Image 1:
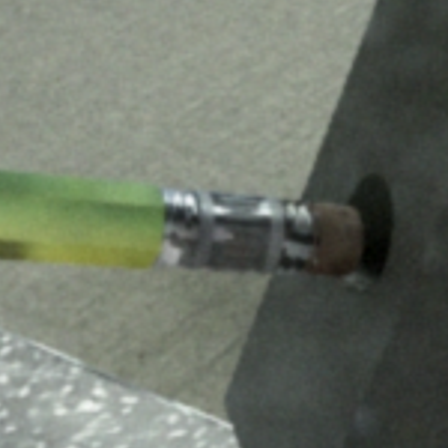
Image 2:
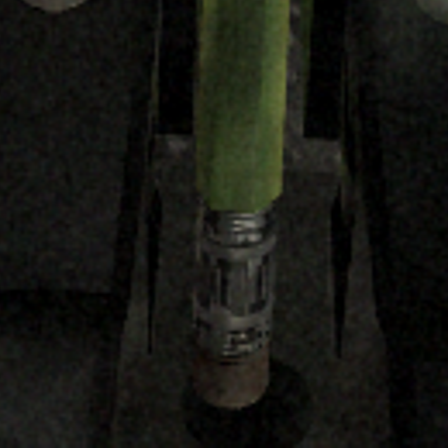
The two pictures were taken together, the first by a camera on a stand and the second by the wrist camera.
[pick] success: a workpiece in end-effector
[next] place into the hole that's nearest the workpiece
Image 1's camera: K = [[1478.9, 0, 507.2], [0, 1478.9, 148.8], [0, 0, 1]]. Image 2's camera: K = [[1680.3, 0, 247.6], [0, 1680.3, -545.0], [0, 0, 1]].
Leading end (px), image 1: (351, 241)
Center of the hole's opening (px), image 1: (364, 235)
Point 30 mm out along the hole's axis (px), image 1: (58, 184)
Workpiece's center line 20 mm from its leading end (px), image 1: (147, 226)
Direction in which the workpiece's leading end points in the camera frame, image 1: [0.87, 0.10, 0.48]
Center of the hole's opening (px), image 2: (247, 404)
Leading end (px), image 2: (229, 384)
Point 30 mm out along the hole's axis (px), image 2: (264, 116)
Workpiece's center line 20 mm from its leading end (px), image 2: (238, 182)
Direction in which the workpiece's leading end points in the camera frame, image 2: [-0.04, 0.98, 0.17]
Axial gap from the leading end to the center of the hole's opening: 1.9 mm
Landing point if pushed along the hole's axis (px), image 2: (228, 402)
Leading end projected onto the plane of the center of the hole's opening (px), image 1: (369, 244)

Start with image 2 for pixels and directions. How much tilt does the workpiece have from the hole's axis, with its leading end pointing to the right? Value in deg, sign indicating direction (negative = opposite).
1

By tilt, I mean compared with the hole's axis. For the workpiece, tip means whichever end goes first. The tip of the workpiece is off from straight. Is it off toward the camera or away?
toward

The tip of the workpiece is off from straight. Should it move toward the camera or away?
away

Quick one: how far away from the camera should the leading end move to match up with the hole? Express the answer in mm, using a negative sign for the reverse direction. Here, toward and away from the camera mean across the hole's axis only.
-0.2
